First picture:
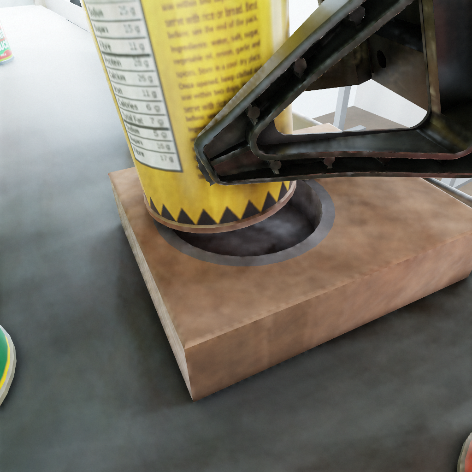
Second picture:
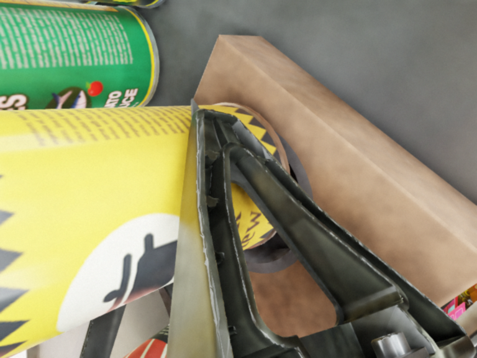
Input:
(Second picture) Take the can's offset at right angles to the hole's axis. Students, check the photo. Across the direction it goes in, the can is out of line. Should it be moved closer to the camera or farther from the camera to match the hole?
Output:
Farther
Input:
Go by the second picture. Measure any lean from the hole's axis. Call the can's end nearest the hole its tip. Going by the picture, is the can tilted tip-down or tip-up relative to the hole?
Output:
tip-down
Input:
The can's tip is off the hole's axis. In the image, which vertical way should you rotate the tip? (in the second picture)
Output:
Up
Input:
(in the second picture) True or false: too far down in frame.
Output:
False
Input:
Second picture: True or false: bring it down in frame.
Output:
True
